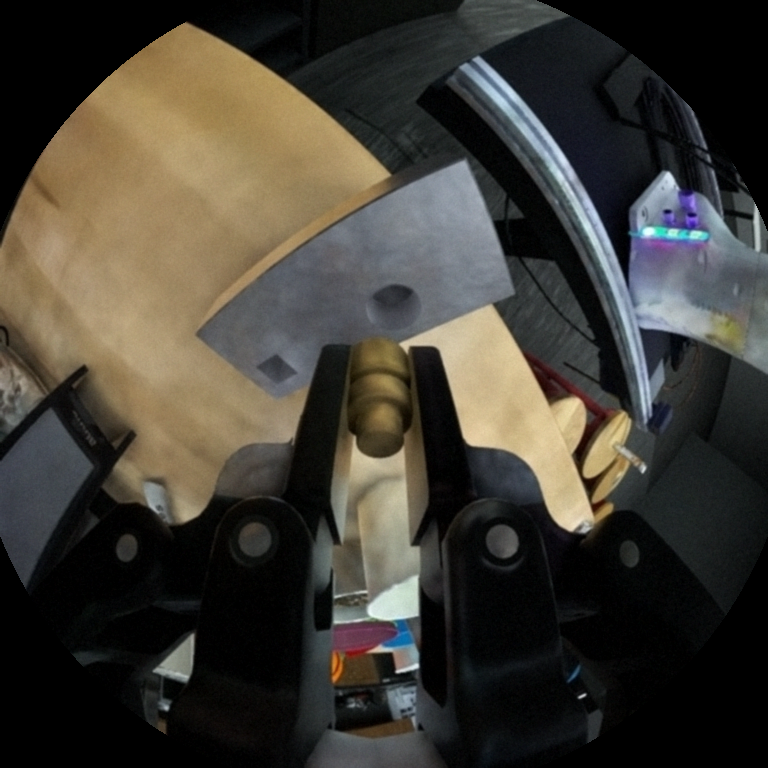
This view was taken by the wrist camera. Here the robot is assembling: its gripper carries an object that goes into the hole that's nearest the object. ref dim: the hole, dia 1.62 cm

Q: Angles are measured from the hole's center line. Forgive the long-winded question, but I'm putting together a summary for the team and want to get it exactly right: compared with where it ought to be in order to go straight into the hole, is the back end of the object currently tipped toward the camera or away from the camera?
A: Toward
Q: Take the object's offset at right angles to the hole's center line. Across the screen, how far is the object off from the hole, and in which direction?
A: 5.5 mm to the left
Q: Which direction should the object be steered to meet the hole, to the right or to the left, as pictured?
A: It should be steered to the right.
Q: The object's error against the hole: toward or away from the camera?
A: Away
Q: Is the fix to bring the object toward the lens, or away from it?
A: Toward the lens, 1.4 mm.
